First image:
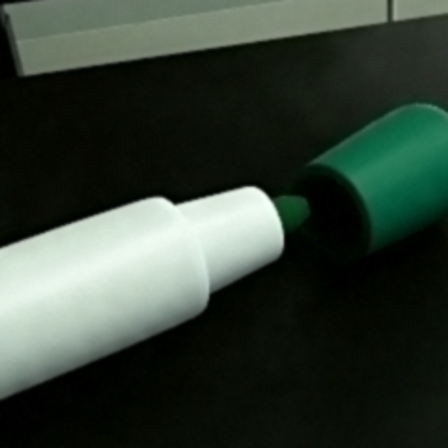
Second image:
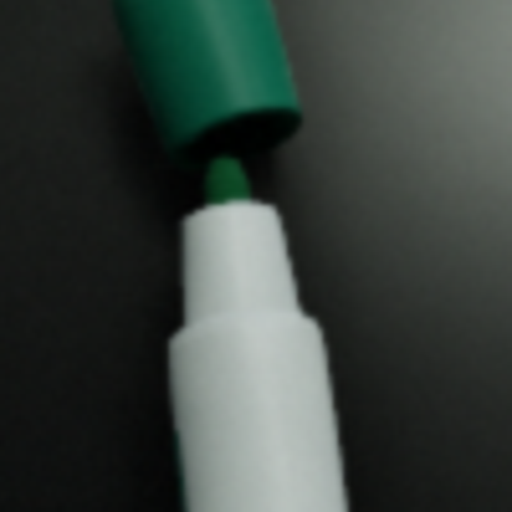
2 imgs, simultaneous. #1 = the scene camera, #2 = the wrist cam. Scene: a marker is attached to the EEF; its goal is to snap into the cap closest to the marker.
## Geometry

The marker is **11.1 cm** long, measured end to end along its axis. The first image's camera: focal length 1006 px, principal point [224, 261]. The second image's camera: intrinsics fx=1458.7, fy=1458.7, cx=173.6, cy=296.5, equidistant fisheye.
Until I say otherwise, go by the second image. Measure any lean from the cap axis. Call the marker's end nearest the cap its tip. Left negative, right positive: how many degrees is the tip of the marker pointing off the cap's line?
9°
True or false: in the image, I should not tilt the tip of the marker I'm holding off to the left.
False
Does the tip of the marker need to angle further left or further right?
Further left
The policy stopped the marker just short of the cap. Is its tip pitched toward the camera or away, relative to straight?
Its tip is pitched away from the camera.
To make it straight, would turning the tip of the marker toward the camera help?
Yes
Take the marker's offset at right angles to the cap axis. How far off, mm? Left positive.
2.2 mm
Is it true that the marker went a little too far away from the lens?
No
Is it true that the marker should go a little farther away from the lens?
Yes
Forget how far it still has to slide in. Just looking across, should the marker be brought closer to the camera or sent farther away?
farther away
